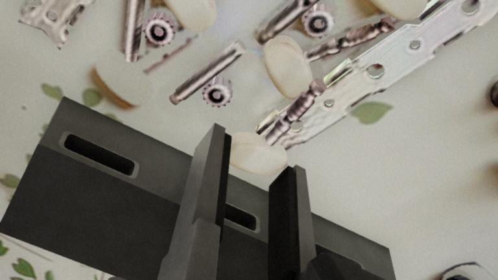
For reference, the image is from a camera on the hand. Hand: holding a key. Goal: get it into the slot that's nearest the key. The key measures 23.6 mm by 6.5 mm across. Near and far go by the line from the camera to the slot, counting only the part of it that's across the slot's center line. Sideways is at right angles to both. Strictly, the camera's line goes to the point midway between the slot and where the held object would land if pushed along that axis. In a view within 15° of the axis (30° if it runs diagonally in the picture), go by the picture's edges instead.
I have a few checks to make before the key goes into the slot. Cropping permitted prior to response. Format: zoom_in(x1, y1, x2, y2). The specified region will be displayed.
zoom_in(130, 60, 350, 280)
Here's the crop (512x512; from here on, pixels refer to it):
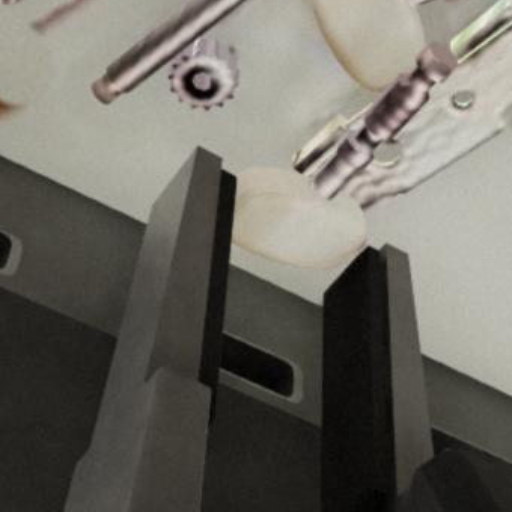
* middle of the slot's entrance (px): [226, 352]
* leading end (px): [267, 248]
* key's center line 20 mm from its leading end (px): [345, 161]
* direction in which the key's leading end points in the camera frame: [-0.56, 0.64, 0.53]
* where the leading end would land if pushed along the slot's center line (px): [194, 340]
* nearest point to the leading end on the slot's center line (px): [300, 262]
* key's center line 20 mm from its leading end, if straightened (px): [340, 156]

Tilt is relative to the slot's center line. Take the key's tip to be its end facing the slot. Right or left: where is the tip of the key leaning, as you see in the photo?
left

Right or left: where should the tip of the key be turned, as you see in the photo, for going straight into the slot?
right

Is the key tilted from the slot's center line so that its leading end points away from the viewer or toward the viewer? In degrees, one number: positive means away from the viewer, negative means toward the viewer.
0

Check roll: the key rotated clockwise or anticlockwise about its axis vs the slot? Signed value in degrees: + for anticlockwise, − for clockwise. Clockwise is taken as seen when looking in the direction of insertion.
14

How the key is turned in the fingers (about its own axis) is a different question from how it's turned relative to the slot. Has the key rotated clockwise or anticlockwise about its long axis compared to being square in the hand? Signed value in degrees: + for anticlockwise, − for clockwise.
13

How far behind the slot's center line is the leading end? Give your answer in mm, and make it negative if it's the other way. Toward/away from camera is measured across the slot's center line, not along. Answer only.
-2.7

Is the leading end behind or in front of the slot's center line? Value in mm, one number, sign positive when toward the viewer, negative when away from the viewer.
2.7
